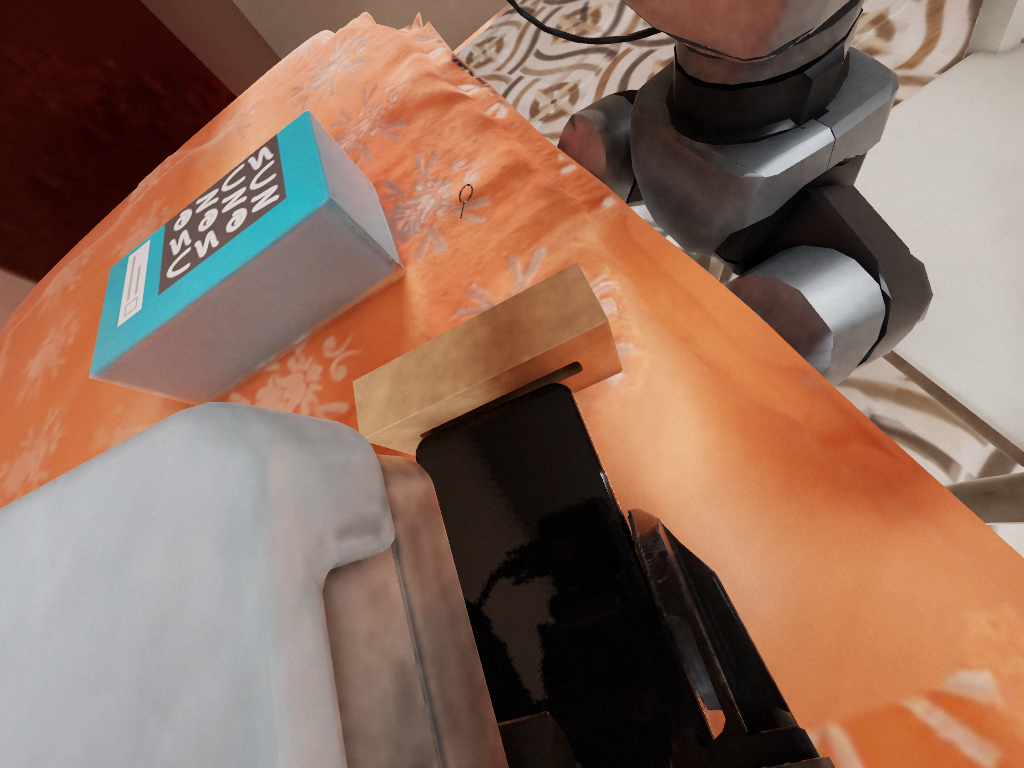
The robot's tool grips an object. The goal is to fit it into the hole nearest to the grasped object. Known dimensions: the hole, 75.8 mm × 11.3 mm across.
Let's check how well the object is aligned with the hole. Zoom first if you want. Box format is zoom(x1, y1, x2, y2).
zoom(200, 178, 790, 768)
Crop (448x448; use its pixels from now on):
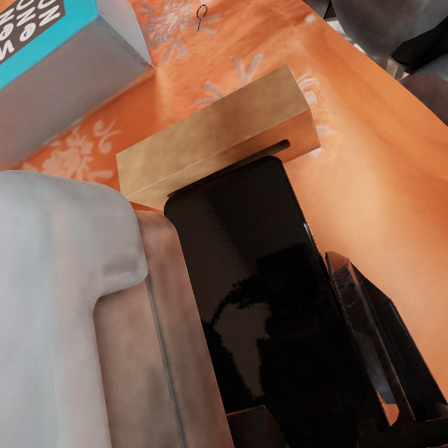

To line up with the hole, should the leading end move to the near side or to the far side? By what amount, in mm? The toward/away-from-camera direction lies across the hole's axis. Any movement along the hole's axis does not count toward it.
near side, 2 mm

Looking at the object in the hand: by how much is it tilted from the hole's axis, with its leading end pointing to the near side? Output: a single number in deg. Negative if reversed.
+3

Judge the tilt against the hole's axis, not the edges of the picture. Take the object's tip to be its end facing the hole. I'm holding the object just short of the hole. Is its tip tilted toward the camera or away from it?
Toward the camera.
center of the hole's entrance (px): [227, 171]
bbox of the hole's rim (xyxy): [164, 138, 291, 199]
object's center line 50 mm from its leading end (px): [246, 269]
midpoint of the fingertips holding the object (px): [254, 287]
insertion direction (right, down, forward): [-0.30, -0.84, 0.45]
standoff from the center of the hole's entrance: 1 mm
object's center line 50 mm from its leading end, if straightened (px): [246, 268]
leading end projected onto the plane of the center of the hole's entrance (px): [218, 175]
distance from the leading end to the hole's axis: 6 mm
